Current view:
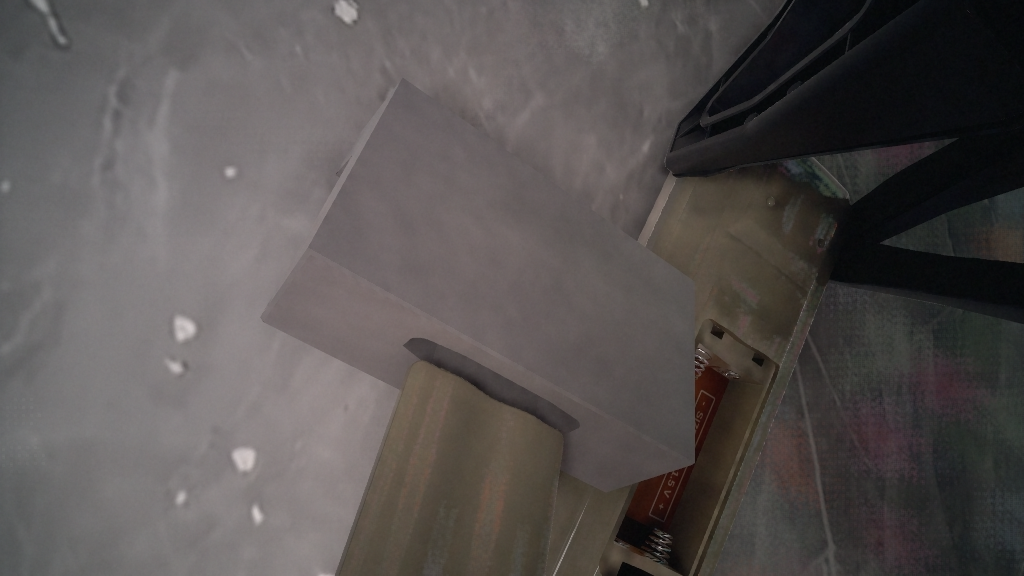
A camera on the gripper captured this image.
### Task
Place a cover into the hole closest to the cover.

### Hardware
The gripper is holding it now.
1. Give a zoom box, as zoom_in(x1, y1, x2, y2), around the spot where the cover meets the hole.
zoom_in(320, 196, 700, 576)
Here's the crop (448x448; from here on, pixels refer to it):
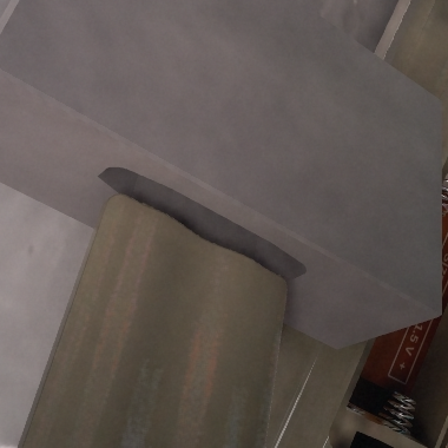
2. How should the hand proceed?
It's lined up and straight, so slide it straight in.
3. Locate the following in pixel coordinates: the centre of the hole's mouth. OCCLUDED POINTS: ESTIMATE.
[208, 226]
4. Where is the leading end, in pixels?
[204, 230]
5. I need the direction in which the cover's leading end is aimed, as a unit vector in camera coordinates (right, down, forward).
[0.18, -0.75, 0.64]
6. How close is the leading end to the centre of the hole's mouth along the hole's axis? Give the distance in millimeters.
0.5 mm
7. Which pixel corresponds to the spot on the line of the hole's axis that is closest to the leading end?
[207, 229]
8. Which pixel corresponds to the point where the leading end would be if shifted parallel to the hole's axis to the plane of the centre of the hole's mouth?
[205, 226]
